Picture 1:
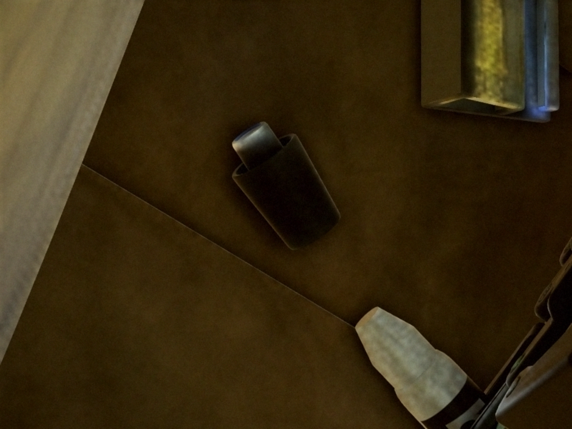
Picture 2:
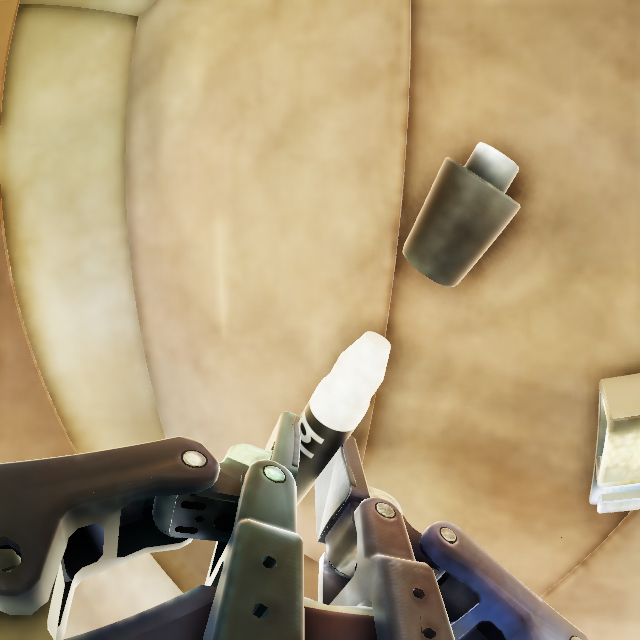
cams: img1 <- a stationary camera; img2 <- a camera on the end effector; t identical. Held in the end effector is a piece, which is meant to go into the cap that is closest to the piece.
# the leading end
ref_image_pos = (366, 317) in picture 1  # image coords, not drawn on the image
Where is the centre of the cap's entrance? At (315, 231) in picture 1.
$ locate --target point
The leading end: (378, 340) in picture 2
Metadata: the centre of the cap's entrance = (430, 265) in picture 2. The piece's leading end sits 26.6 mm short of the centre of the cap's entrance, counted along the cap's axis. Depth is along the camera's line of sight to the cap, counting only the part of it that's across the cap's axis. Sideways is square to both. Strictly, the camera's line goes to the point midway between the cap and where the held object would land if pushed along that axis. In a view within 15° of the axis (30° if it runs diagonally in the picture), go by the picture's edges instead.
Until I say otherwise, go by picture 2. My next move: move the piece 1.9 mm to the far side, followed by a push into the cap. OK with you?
No. That move goes the wrong way. Tilt the piece's tail end 4° left and 10° to the far side, pivoting on its leading end. Shift the piece 1.9 mm to the near side. Then push it straight in.
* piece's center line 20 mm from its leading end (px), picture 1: (419, 373)
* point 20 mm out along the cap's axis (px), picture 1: (358, 295)
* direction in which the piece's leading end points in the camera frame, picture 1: [-0.68, -0.72, -0.12]
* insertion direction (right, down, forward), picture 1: [-0.55, -0.81, -0.22]
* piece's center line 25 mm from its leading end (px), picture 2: (339, 403)
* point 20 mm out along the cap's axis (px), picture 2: (388, 326)
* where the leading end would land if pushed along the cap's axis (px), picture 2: (430, 262)
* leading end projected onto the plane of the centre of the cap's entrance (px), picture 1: (309, 233)
